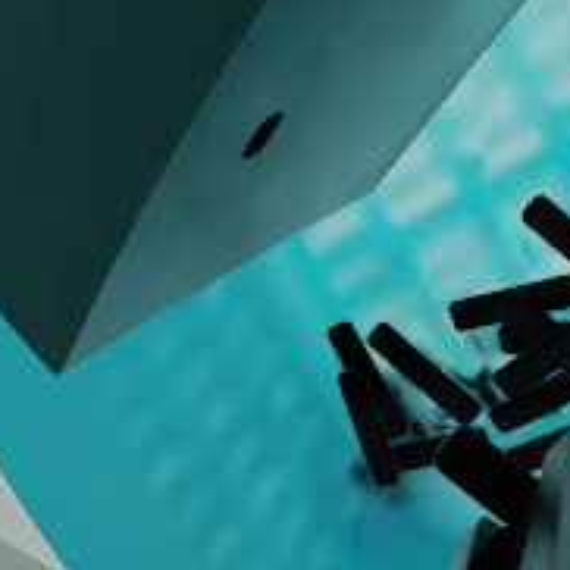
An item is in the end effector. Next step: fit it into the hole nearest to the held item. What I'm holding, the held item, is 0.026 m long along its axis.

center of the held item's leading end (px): (444, 440)
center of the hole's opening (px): (262, 135)
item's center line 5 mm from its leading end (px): (487, 474)
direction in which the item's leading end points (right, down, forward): [-0.77, -0.63, 0.04]
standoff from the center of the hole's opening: 32.9 mm
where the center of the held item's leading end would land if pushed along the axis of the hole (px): (186, 197)
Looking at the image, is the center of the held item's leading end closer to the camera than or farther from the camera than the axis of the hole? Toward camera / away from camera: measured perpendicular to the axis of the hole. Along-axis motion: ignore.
closer
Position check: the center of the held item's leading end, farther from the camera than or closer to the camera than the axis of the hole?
closer
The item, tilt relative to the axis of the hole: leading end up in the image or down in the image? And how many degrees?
down, 3°
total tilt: 4°
